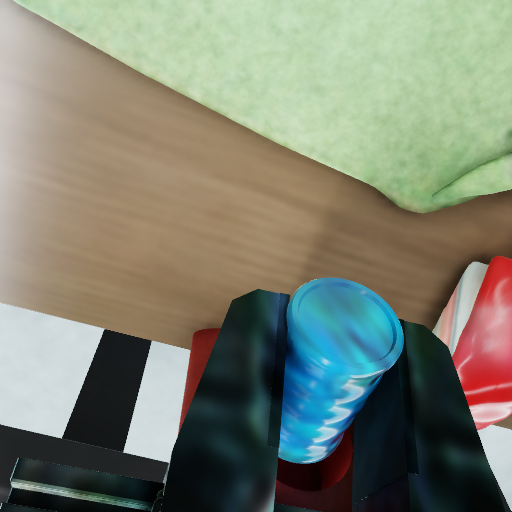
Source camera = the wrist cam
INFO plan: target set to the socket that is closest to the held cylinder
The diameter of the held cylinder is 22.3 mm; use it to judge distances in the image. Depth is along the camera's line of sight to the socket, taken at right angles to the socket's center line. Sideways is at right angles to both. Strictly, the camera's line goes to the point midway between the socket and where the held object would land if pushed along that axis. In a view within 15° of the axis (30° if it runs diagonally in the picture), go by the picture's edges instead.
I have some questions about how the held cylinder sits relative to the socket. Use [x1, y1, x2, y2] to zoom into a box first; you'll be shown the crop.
[100, 222, 390, 512]
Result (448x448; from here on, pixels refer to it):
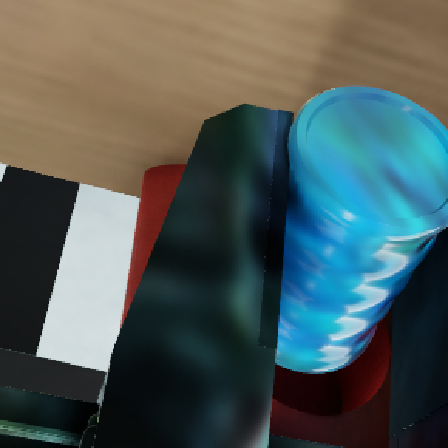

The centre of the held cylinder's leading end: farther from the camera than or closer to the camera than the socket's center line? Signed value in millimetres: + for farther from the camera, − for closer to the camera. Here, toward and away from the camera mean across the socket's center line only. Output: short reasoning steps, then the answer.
Leading end at (301, 302), socket at (311, 331)
Gap along the axis ≈ 4.4 mm
Pushed straight in, it lands at (292, 316)
Its miss has a component of 0.6 px farther from the camera
Scale that way ≈ 5.72 px/mm
Offset = 0.6 / 5.72 = 0.1 mm
=> 0.1

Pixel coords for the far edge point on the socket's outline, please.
(347, 274)

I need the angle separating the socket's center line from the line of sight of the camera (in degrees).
33 deg

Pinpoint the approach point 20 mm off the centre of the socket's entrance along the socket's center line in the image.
(358, 261)

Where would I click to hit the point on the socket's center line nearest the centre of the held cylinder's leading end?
(320, 317)

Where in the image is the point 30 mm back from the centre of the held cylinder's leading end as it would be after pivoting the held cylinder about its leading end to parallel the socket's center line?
(376, 183)
